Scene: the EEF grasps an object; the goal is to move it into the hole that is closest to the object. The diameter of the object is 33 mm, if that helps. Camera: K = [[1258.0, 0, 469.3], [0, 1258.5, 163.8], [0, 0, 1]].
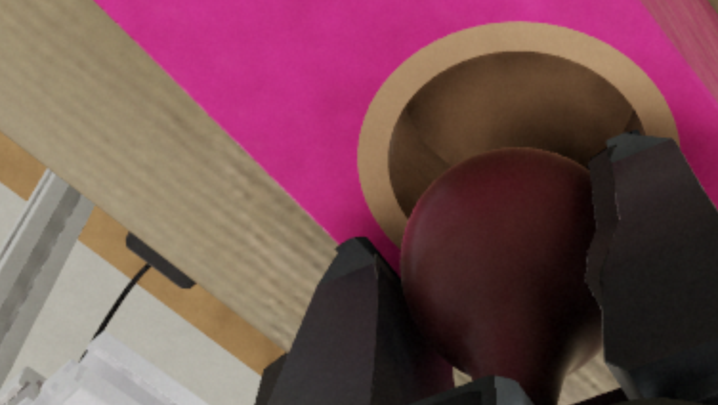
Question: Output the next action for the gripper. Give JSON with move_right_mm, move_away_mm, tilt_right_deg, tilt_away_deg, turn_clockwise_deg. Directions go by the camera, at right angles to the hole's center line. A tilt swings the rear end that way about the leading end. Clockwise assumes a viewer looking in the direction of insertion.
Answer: {"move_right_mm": 0.0, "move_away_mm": -8.7, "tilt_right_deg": -1, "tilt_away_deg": 1, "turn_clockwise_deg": 0}
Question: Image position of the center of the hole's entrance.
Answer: (518, 167)
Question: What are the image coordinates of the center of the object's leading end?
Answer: (517, 228)
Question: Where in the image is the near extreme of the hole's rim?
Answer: (519, 50)
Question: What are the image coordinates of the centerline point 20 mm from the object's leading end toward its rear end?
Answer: (517, 314)
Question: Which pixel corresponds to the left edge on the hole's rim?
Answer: (387, 165)
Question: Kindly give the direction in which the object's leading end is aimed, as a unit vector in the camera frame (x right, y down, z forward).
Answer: [0.03, -0.53, 0.85]
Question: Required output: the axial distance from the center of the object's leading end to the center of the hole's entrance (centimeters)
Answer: 0.3 cm
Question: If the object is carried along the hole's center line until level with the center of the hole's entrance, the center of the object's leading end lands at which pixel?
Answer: (517, 216)
